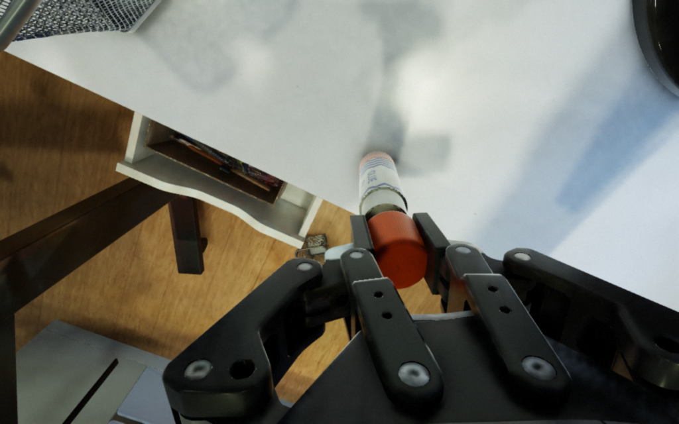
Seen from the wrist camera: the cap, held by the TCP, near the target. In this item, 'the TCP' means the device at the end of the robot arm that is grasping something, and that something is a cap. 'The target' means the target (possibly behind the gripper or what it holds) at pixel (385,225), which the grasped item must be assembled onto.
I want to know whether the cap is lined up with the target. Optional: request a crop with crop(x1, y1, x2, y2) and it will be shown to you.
crop(340, 180, 440, 280)
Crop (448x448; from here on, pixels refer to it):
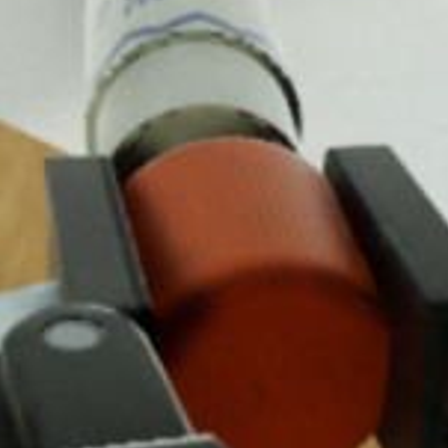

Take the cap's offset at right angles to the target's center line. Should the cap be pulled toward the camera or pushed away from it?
pulled

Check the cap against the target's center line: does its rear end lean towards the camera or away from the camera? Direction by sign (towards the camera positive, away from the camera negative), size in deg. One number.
-6

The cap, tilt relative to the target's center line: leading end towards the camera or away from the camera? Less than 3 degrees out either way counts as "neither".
towards

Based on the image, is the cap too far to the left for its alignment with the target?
No

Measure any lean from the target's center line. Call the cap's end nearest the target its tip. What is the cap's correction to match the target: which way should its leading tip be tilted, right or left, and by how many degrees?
Right, 5 degrees

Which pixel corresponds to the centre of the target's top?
(203, 201)

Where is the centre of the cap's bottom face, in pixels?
(219, 246)

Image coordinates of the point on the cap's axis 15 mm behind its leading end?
(246, 328)

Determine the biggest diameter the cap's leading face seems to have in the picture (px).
253

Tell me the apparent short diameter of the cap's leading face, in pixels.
207

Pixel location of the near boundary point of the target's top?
(188, 104)

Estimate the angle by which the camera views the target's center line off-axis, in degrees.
26

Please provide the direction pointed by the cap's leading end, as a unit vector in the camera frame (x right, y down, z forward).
[-0.05, -0.48, 0.87]

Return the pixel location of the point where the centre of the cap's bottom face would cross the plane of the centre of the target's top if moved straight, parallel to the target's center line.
(215, 220)

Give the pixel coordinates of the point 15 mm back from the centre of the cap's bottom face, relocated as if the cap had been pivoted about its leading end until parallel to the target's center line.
(231, 317)
